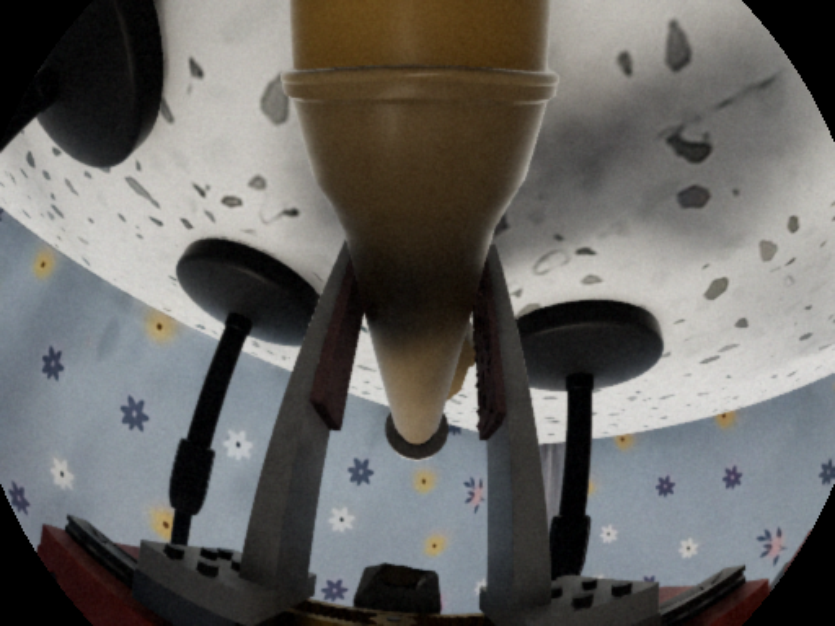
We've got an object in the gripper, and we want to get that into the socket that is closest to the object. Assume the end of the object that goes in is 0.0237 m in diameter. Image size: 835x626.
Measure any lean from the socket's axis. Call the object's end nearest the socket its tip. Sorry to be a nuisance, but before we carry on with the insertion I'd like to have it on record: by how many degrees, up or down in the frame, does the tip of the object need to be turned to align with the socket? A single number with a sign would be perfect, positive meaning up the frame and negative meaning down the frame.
+9.0°

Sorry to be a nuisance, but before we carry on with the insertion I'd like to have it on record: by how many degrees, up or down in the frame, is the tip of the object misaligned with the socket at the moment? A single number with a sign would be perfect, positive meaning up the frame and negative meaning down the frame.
-9.0°

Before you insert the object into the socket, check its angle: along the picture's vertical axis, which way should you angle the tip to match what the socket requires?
Up
